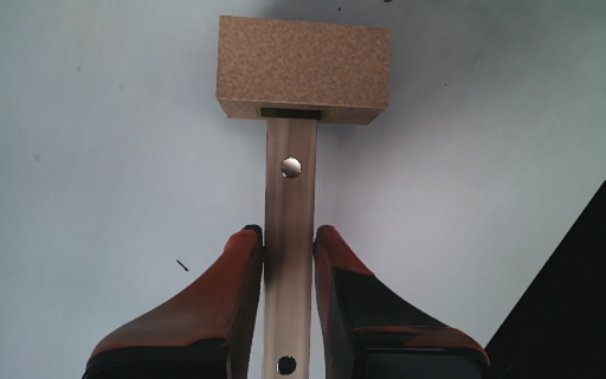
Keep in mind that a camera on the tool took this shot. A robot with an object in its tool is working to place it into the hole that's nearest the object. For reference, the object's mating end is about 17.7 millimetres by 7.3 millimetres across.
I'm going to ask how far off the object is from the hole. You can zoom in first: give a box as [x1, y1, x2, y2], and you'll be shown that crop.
[180, 50, 420, 290]
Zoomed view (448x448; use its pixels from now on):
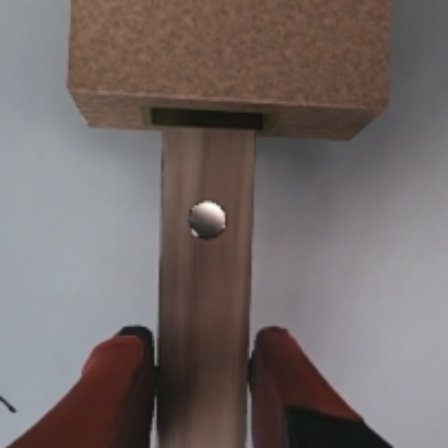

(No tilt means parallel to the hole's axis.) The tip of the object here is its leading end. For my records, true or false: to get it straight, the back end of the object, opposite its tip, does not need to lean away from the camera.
True

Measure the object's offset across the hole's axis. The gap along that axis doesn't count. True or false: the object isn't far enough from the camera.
False

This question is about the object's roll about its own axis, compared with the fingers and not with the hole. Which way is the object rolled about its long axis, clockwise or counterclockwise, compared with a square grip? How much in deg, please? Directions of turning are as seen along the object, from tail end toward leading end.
Clockwise, 7°

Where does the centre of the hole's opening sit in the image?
[209, 119]

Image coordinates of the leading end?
[208, 128]

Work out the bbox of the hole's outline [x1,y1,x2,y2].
[149, 107, 271, 130]

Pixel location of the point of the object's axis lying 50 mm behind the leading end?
[201, 379]

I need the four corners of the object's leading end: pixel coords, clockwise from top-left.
[164, 124], [256, 128], [248, 133], [161, 128]

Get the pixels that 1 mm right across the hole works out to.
5.3

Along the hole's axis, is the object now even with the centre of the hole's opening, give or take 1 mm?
Yes

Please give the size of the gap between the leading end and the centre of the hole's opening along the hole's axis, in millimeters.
0.9 mm

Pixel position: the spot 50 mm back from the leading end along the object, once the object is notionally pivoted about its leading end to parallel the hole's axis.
[199, 386]

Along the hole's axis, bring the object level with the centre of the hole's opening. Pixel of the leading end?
[208, 124]
